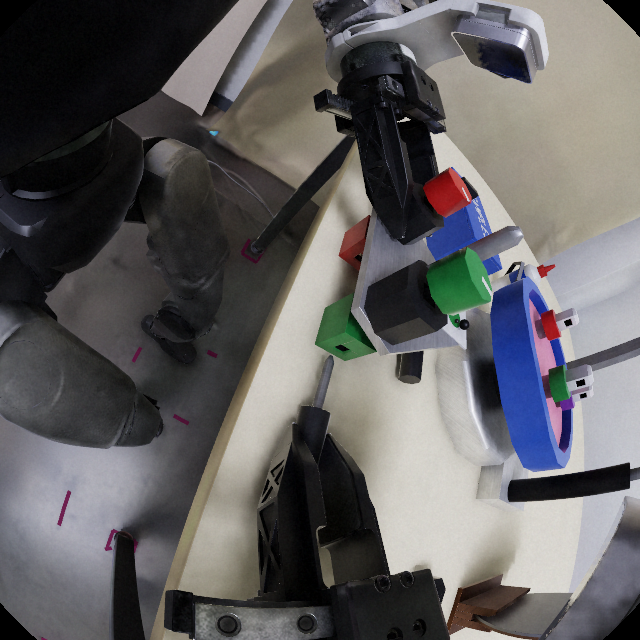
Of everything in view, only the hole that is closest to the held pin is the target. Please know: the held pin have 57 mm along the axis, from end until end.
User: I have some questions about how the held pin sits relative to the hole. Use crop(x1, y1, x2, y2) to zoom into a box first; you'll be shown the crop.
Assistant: crop(280, 330, 390, 440)
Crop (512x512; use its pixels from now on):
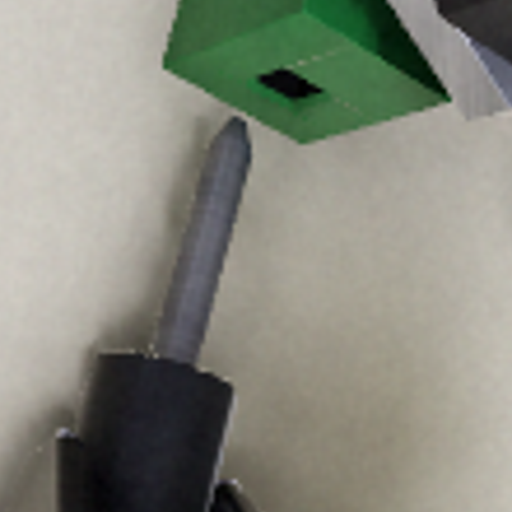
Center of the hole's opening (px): (288, 88)
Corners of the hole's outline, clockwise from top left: (250, 82), (285, 69), (327, 93), (291, 106)
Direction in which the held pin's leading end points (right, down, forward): [0.25, -0.83, 0.49]
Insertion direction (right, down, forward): [0.25, -0.83, 0.51]
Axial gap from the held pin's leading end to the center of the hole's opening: 5.7 mm
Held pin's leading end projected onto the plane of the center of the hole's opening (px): (250, 73)
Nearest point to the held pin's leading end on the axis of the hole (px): (277, 133)
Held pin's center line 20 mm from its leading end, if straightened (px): (193, 289)

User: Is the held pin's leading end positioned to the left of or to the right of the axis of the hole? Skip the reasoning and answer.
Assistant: Left

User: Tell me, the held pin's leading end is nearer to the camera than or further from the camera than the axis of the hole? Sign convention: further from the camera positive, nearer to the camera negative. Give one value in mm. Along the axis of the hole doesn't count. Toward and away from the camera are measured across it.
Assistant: -1.3
